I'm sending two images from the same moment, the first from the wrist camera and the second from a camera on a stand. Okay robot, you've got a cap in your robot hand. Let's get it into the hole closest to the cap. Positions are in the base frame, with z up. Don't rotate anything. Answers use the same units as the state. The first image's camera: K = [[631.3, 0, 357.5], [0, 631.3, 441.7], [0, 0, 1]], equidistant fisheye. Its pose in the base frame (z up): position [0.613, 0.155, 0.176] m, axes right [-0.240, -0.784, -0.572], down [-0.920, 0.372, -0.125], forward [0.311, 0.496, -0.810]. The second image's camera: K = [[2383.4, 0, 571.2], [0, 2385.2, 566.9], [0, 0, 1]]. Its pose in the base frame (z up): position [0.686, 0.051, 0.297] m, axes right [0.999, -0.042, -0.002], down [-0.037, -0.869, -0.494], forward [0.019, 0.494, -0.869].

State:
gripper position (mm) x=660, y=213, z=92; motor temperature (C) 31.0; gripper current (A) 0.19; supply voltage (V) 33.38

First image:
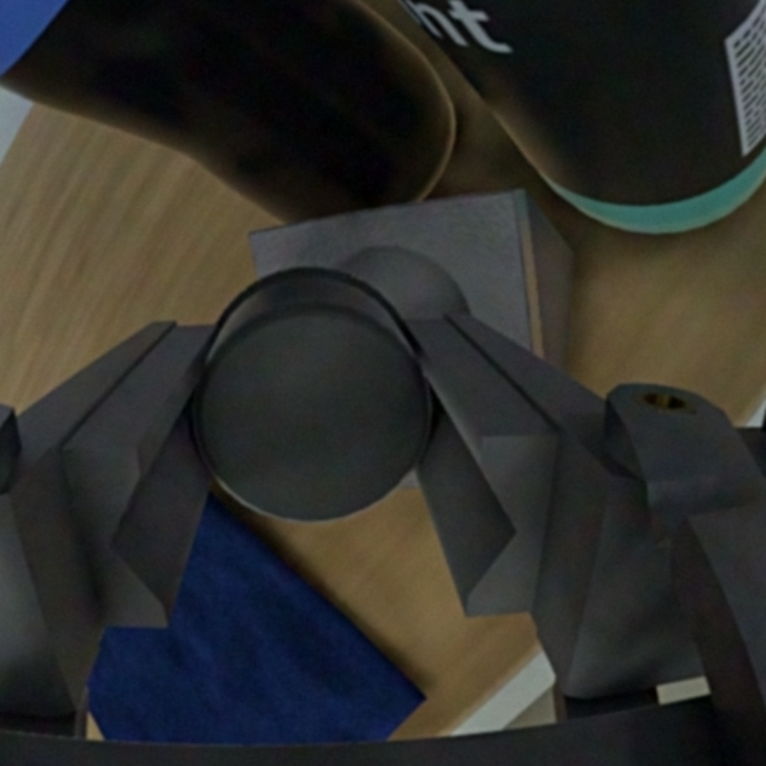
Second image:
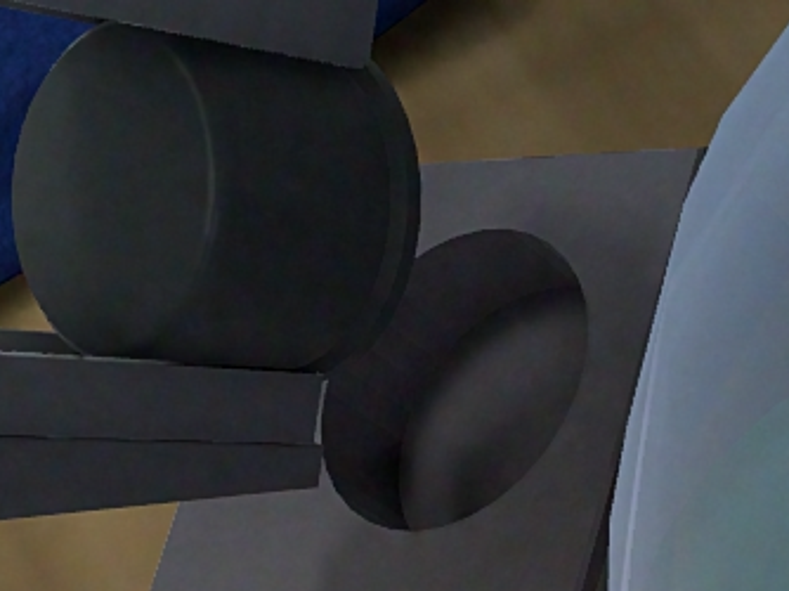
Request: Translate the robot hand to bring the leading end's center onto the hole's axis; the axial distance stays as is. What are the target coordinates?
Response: x=658, y=209, z=90

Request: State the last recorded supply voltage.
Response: 33.38 V

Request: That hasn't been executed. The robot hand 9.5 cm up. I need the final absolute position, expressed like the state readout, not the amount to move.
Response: x=660, y=213, z=187
